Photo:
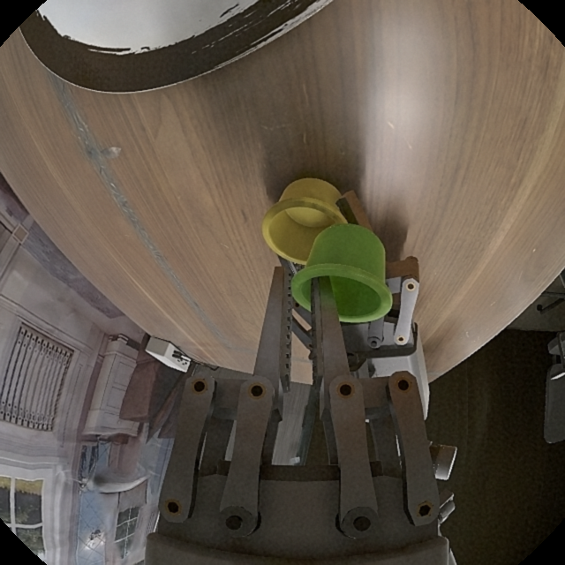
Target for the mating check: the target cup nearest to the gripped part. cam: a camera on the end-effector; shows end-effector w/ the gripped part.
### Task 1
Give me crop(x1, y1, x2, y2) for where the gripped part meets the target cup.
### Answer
crop(220, 110, 510, 400)
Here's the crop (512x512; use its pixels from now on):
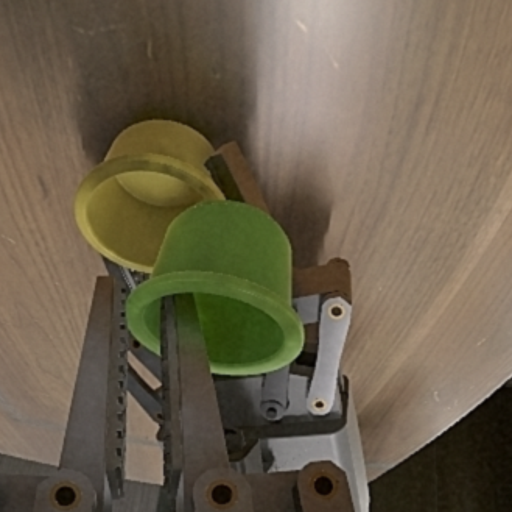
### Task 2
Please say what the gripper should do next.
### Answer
Tilt the gripped part's back end 5° right and 4° toward the camera, pivoting on its leading end. Shift the gripped part 26.6 mm left and 6.9 mm away from the camera. Then guide it straight in.
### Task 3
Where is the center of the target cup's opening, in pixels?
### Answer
[150, 224]
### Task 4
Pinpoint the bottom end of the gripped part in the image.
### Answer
[229, 241]
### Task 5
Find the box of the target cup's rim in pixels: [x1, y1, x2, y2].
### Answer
[87, 171, 215, 266]
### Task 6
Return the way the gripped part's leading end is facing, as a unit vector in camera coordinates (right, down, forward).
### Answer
[0.28, -0.83, 0.48]
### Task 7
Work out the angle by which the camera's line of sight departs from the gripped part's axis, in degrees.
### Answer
50
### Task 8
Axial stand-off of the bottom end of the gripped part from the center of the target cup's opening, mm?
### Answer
9.2 mm
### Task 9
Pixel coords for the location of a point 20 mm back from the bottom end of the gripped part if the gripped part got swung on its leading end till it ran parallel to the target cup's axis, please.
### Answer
[226, 291]
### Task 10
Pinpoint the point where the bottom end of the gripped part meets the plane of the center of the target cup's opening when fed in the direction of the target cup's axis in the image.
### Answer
[230, 220]
